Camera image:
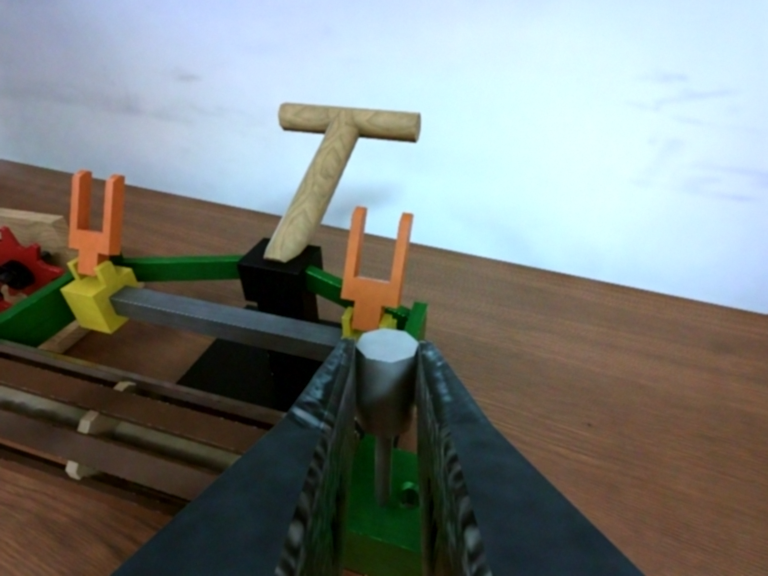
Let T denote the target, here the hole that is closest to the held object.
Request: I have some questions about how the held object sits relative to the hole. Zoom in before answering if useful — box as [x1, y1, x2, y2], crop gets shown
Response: [300, 400, 470, 570]
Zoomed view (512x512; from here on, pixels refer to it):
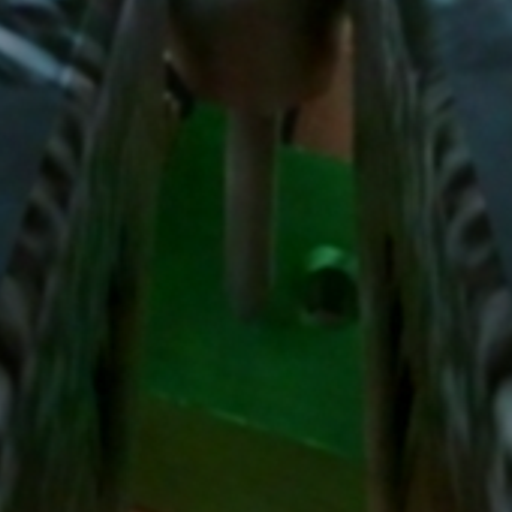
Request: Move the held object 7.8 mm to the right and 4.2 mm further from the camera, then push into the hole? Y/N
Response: No. Swing the held object's rear end 12.1 degrees nearer to the camera, pivoting on its leading end. Then make that move, and push it straight in.
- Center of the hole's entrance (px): [329, 288]
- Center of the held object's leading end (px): [247, 318]
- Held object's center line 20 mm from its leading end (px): [252, 160]
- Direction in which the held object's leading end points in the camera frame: [-0.02, 0.91, 0.41]
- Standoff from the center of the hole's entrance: 1.5 mm
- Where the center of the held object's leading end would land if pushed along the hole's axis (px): [247, 325]
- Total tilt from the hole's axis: 12.1 degrees
